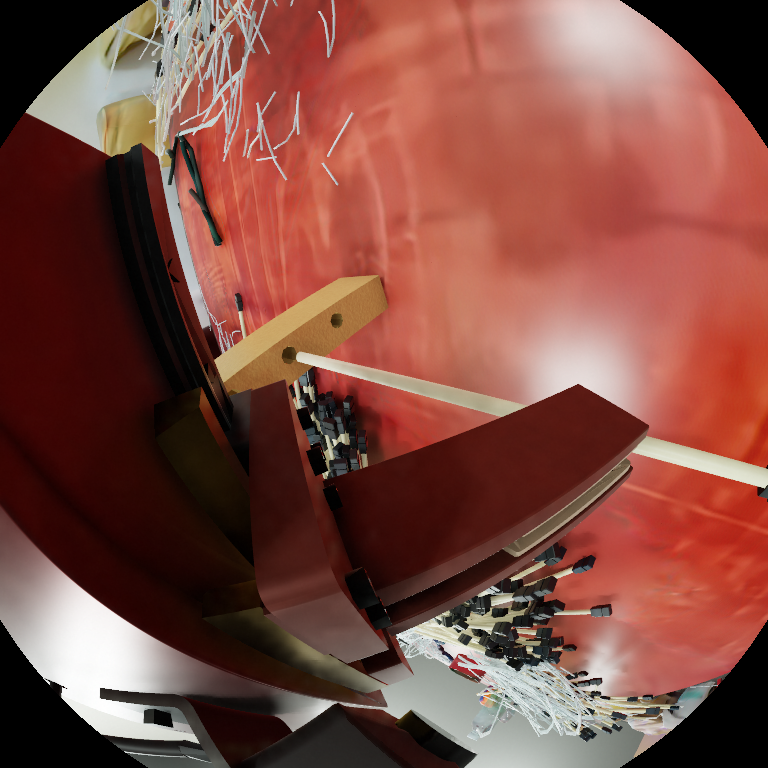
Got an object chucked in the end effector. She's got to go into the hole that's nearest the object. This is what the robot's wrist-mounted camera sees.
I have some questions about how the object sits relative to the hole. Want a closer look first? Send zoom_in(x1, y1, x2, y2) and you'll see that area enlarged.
zoom_in(250, 290, 350, 390)
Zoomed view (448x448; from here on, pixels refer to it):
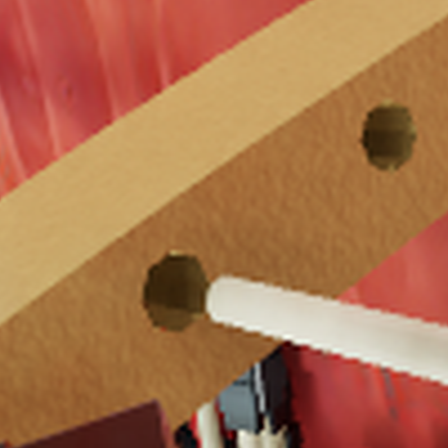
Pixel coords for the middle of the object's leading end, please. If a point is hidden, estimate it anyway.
(225, 299)
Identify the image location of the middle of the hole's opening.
(176, 292)
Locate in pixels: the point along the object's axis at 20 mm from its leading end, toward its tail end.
(343, 328)
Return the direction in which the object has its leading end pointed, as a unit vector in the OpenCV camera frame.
[-0.75, -0.20, 0.63]
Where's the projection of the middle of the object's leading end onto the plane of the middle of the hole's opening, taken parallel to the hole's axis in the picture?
(166, 286)
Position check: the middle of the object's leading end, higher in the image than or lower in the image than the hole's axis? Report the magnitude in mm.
Higher, 0.4 mm
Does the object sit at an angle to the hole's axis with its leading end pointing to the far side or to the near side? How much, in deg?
0°
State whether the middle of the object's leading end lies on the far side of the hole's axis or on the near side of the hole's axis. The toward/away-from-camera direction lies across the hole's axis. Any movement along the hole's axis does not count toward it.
Near side
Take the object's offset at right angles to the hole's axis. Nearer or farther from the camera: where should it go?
farther
